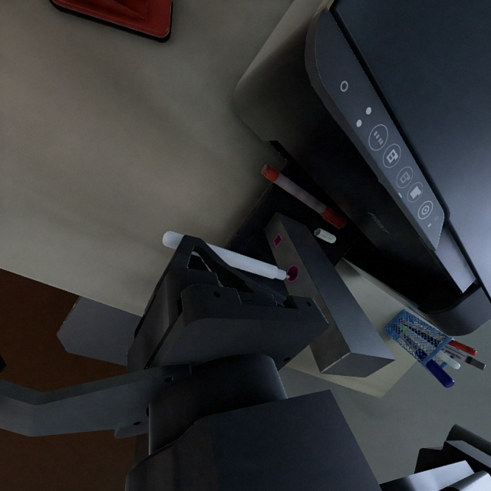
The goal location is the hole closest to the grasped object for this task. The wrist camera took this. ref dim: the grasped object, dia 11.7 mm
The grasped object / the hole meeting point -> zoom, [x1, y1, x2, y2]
[220, 220, 320, 320]
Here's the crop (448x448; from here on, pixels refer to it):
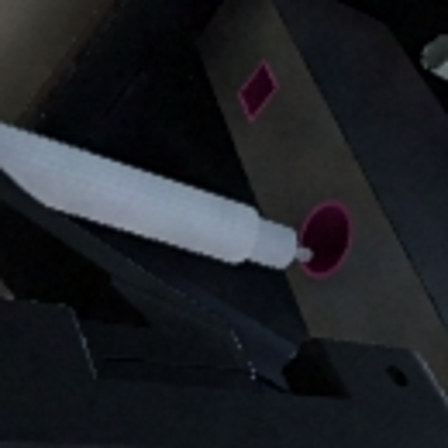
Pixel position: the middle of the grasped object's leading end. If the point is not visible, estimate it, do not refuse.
(310, 256)
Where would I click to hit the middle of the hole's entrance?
(324, 239)
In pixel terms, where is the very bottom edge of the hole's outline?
(314, 272)
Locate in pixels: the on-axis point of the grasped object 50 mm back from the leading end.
(105, 191)
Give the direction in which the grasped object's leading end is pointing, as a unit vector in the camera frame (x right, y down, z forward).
[0.86, 0.31, 0.41]
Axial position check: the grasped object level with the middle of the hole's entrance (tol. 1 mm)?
No
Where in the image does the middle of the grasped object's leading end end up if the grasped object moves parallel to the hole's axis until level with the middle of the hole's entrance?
(324, 261)
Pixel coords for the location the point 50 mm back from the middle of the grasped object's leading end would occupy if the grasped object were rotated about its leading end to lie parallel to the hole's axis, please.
(107, 191)
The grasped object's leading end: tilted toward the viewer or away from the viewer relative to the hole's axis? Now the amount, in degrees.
Toward, 1 degree
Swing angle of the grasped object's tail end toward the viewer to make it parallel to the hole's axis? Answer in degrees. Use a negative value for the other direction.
1
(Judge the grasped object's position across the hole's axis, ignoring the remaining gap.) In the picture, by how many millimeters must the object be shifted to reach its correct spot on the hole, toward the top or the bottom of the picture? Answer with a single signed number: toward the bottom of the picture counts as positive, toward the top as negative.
-4.5 mm
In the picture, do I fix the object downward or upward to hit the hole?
Fix it upward in the picture.
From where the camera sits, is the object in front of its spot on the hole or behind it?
in front
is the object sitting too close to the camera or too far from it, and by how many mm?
too close to the camera, 2.1 mm
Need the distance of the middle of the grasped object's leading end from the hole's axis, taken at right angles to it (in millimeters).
4.9 mm
